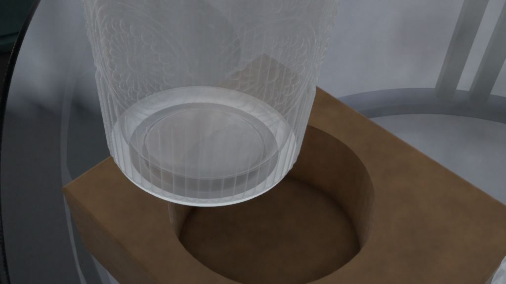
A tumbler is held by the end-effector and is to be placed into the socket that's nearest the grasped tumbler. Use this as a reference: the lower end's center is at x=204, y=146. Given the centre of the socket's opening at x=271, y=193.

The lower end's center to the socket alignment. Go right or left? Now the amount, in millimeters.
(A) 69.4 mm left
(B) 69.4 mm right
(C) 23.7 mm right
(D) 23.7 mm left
C
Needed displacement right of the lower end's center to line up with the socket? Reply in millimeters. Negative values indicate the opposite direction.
23.7
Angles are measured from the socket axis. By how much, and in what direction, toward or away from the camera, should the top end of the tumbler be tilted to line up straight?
9° toward the camera
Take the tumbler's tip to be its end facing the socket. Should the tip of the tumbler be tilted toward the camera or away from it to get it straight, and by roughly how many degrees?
Away from the camera, 9°
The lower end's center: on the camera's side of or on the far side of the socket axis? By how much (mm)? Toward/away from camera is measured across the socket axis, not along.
18.2 mm to the far side
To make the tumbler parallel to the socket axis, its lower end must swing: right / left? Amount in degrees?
5° right
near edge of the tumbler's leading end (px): x=202, y=209
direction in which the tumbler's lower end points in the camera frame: [-0.09, 0.77, 0.63]
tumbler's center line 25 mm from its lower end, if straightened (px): x=200, y=96
